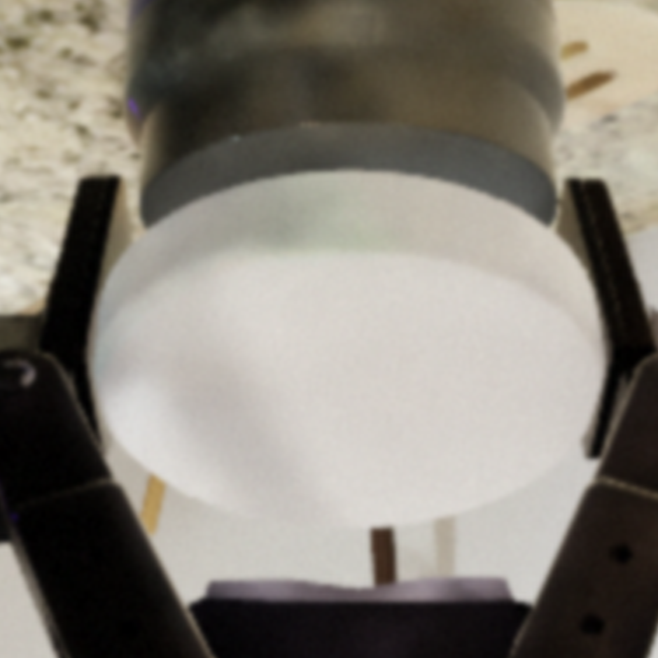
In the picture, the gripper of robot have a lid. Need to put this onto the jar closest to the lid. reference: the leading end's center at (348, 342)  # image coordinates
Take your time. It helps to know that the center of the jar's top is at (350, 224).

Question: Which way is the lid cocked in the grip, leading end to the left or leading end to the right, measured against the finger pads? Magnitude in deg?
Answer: 0°
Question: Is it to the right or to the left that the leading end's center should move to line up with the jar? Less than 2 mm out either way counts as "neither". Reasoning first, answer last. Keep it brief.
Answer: Leading end at (348, 342), jar at (350, 224)
Gap along the axis ≈ 17.2 mm
Pushed straight on, it lands at (345, 223)
Its miss has a component of 4.5 px to the left
Scale that way ≈ 7.31 px/mm
Offset = 4.5 / 7.31 = 0.6 mm
Answer: neither
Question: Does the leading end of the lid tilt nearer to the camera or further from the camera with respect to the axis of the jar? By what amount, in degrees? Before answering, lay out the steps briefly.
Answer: If it were straight, the lid would be seen about 72° from end-on
It's seen about 54° from end-on
Its tail end leans 72 - 54 = 18° nearer to the camera, so its leading end points further from the camera
Answer: further, 18°
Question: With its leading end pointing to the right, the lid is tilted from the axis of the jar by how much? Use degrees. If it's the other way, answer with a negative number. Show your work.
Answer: Leading end at (348, 342)
10 mm back along its center line: (349, 406)
If it were straight, that would be at (350, 415)
The difference has a component of 0.6 px to the left
At about 7.91 px/mm, that's 0.6 / 7.91 = 0.1 mm
Its tail end leans asin(0.1 / 10) = 1° that way, so its leading end points to the right
Answer: +1
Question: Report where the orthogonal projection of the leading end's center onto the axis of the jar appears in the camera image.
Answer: (353, 343)
